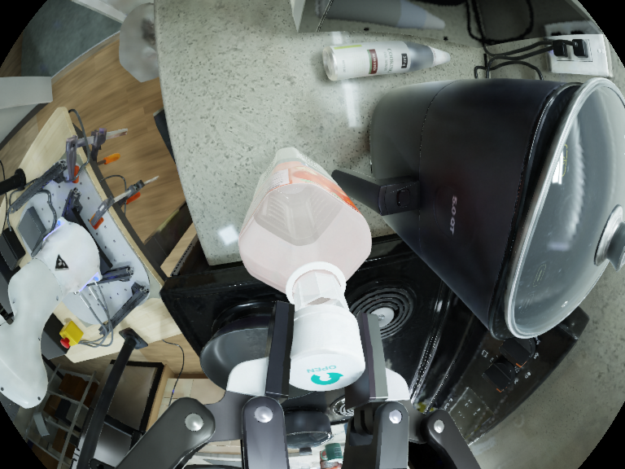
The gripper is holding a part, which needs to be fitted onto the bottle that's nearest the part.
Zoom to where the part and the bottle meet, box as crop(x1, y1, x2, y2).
crop(230, 230, 400, 400)
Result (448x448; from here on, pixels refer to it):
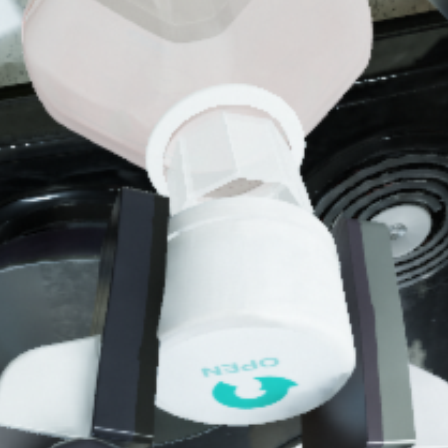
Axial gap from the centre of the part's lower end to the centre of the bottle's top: 13.4 mm

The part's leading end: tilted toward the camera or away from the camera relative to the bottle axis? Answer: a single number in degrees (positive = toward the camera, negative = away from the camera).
0

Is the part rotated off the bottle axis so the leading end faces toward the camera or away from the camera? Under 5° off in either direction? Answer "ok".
ok

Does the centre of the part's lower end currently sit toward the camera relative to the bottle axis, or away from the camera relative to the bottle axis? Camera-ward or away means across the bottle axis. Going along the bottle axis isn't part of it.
Toward

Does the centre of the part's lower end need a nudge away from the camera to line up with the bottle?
Yes
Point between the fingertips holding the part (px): (240, 234)
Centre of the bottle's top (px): (244, 224)
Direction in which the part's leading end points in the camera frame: [-0.05, -0.45, 0.89]
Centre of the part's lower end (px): (238, 265)

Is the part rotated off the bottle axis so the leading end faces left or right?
Right

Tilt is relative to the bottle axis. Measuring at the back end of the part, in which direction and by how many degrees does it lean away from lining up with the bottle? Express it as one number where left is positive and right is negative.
+4°

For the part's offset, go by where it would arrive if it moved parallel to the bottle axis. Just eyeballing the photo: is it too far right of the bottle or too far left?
It's too far left.

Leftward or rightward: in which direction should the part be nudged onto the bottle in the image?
Rightward
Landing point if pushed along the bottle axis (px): (227, 208)
